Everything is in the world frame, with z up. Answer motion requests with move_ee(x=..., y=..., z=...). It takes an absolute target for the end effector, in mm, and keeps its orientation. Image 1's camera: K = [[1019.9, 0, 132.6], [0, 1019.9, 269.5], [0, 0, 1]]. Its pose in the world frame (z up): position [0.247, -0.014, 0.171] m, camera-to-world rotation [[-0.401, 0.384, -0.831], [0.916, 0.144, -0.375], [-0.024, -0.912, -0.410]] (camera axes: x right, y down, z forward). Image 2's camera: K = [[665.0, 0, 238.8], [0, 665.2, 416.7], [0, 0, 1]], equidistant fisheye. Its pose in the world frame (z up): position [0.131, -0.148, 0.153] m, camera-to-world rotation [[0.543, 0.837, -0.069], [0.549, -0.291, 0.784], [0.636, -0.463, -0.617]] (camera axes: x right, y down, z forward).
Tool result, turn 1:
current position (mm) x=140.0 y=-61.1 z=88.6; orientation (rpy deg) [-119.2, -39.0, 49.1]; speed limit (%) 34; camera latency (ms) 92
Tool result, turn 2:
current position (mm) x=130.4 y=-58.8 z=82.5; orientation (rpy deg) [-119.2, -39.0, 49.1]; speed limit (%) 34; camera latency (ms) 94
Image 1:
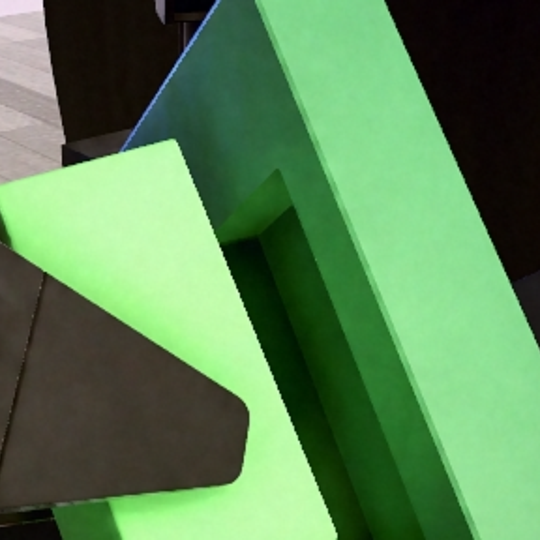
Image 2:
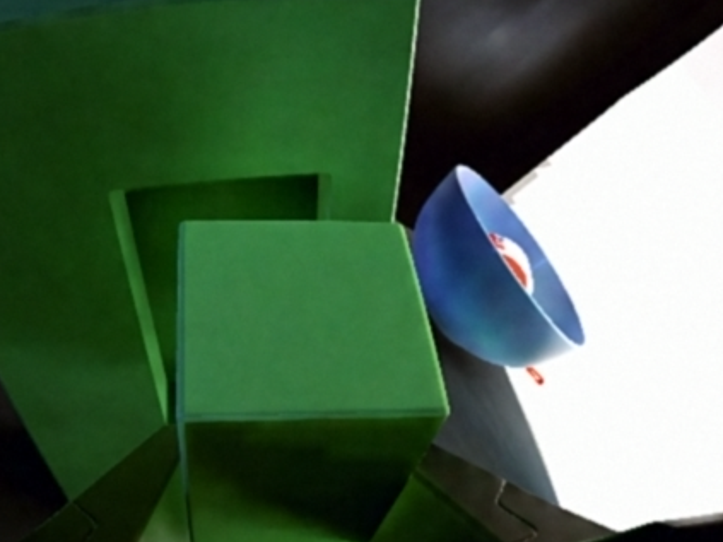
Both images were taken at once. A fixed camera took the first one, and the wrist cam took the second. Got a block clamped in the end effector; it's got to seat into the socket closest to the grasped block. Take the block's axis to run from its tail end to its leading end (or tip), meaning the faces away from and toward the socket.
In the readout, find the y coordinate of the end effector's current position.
-58.8
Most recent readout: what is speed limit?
34%
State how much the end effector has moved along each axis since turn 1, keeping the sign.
x=-9.6 y=2.3 z=-6.1
